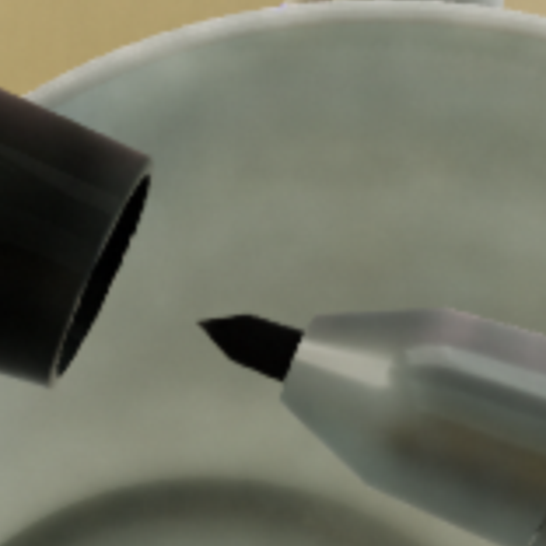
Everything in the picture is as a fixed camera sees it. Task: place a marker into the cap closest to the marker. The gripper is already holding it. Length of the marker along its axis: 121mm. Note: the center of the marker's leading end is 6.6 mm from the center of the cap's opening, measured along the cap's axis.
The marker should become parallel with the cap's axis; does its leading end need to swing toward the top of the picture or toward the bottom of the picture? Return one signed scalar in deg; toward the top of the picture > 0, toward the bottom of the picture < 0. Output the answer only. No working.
3.9

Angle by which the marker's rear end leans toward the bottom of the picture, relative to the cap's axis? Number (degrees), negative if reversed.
-3.9

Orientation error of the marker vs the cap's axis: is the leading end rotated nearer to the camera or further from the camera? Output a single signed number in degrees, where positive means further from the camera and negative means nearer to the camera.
6.2

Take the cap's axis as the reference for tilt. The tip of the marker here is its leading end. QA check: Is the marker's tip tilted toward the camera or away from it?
The tip is tilted 6.2° away from the camera.

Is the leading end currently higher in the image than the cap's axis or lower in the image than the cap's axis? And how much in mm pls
0 mm

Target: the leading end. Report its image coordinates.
[195, 321]

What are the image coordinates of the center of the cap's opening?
[101, 276]

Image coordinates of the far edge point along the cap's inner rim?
[112, 281]

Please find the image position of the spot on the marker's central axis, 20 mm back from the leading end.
[500, 432]

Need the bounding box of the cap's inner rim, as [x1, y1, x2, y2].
[53, 174, 149, 375]

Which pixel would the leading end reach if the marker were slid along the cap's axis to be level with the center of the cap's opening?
[103, 280]

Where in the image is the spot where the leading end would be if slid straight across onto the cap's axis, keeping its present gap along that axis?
[195, 318]

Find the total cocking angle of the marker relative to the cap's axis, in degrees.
7.3°
